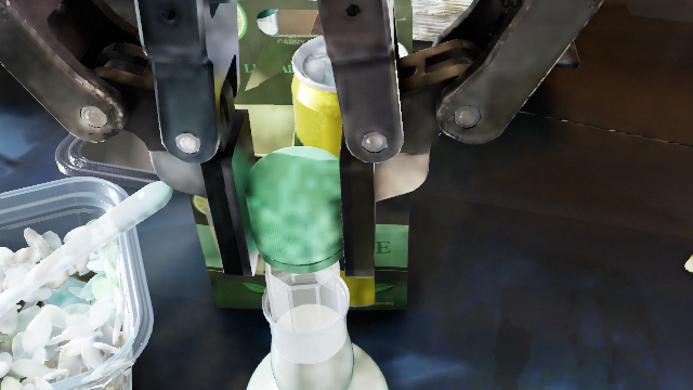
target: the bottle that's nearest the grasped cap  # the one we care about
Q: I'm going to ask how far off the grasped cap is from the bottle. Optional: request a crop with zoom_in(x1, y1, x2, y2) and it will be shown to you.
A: zoom_in(210, 120, 390, 300)
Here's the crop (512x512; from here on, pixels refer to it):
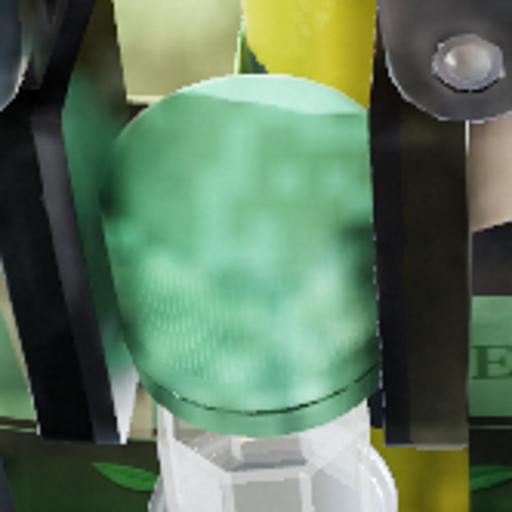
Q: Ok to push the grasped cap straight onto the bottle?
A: No. Tilt the grasped cap's upper end 3° farther from the camera, pivoting on its lower end. Move the grasped cap 3 mm closer to the camera. Then slide it straight on.
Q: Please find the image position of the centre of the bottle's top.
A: (262, 402)
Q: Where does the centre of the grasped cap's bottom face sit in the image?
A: (267, 332)
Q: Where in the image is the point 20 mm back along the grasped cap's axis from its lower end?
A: (247, 172)
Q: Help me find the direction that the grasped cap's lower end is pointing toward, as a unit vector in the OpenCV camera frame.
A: [0.04, 0.72, 0.69]
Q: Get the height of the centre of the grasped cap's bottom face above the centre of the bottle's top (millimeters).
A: 6 mm
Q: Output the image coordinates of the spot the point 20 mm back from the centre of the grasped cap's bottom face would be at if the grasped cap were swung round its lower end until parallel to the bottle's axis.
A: (250, 162)
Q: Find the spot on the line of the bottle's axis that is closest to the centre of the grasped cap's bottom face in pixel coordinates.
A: (257, 355)
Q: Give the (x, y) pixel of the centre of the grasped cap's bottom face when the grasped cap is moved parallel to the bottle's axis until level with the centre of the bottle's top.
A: (272, 379)
